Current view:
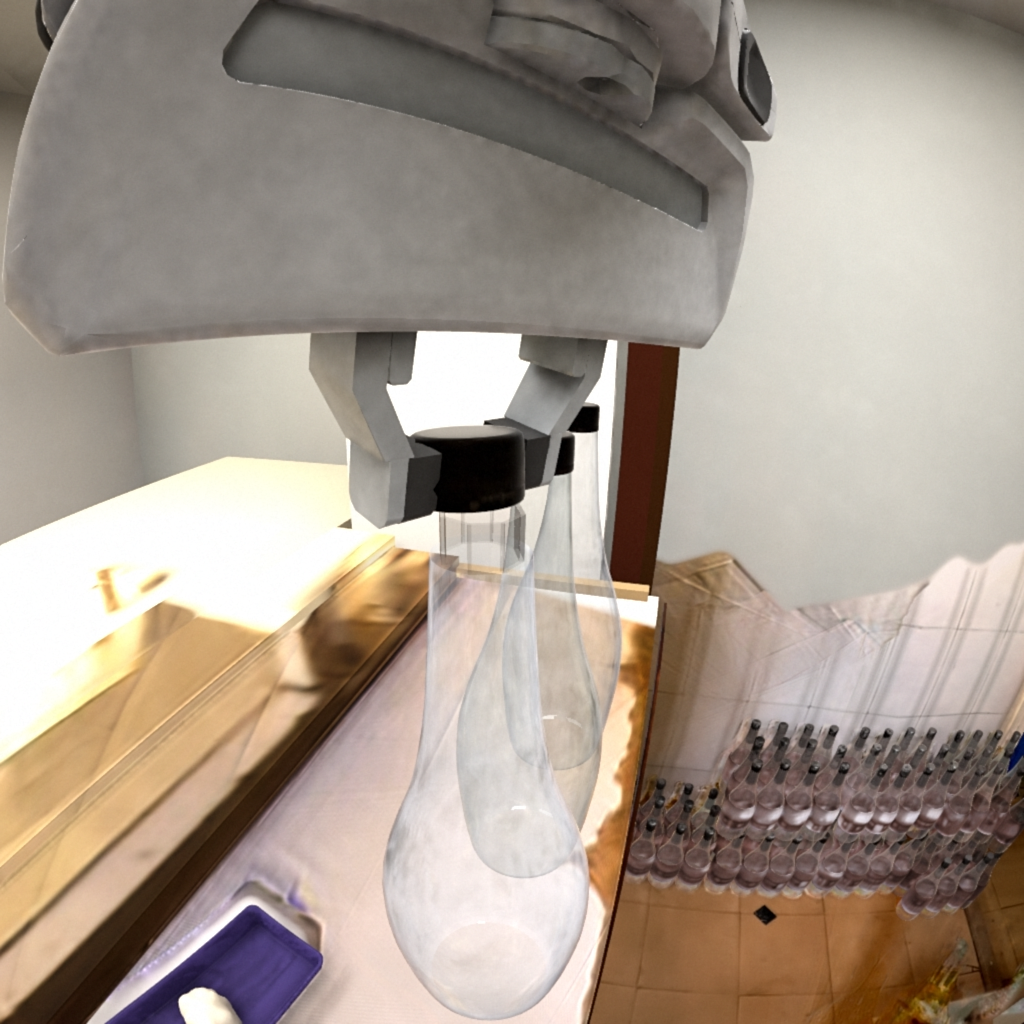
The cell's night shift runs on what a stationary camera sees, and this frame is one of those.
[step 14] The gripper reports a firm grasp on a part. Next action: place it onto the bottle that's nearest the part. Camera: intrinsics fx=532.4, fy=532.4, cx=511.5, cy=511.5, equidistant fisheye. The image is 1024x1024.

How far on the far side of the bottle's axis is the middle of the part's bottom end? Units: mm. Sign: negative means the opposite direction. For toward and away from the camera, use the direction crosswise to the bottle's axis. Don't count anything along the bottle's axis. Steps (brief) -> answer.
Lower end at x=468, y=497, bottle at x=481, y=510
Gap along the axis ≈ 4.6 mm
Pushed straight on, it lands at x=468, y=514
Its miss has a component of 4.2 px nearer to the camera
Scale that way ≈ 1.2 px/mm
Offset = 4.2 / 1.2 = 3.5 mm
Final answer: -3.5
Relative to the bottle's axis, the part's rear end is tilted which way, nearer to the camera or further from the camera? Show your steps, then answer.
If it were straight, the part would be seen about 73° from end-on
It's seen about 76° from end-on
Its rear end leans 76 - 73 = 3° further from the camera, so its lower end points nearer to the camera
Final answer: further
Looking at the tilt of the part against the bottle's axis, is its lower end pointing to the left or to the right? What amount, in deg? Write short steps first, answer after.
Lower end at x=468, y=497
10 mm back along its center line: x=466, y=460
If it were straight, that would be at x=468, y=460
The difference has a component of 1.3 px to the left
At about 3.85 px/mm, that's 1.3 / 3.85 = 0.3 mm
Its rear end leans asin(0.3 / 10) = 2° that way, so its lower end points to the right
Final answer: 2° right
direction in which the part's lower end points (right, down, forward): [0.01, 0.96, 0.28]
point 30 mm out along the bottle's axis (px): x=482, y=400
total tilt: 4°
